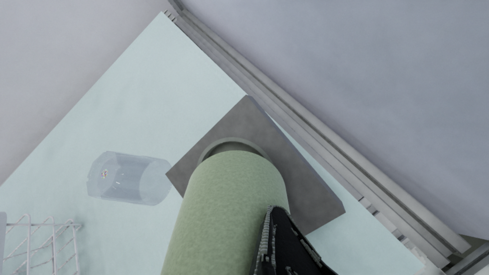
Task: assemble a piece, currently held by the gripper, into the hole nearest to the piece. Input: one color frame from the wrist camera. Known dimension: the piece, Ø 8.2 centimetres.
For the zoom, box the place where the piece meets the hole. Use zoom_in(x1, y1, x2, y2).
zoom_in(140, 35, 380, 275)
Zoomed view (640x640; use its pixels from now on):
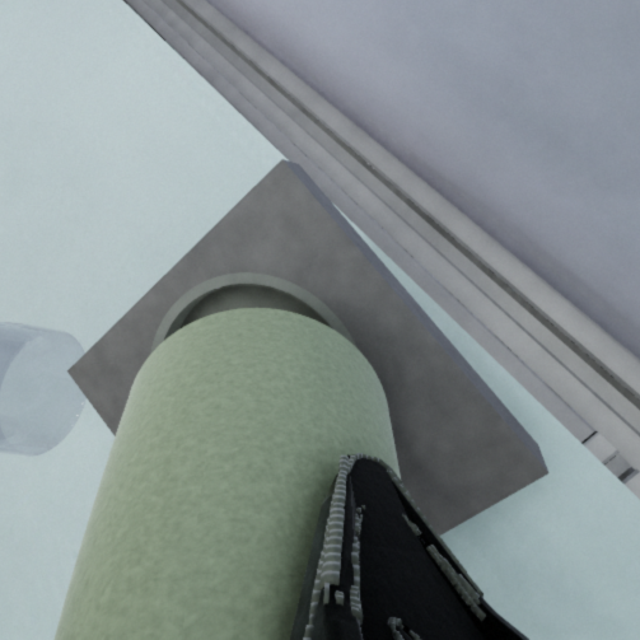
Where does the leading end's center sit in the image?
[257, 430]
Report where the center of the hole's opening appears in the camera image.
[250, 389]
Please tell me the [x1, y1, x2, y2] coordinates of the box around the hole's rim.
[157, 283, 357, 491]
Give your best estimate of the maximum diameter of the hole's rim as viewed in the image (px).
217 px
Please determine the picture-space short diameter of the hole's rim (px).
190 px
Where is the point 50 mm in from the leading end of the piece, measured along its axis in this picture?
[248, 562]
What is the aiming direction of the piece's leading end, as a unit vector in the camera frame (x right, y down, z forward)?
[0.00, -0.28, 0.96]
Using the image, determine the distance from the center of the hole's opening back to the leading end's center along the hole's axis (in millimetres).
34.2 mm
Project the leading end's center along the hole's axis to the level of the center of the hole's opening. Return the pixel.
[290, 392]
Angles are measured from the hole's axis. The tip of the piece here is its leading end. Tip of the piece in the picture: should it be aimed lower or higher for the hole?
lower
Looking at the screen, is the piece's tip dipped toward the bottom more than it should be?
No
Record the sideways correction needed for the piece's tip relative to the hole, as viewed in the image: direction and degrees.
Right, 18°
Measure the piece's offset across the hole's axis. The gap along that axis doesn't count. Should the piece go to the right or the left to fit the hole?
It should go to the left.
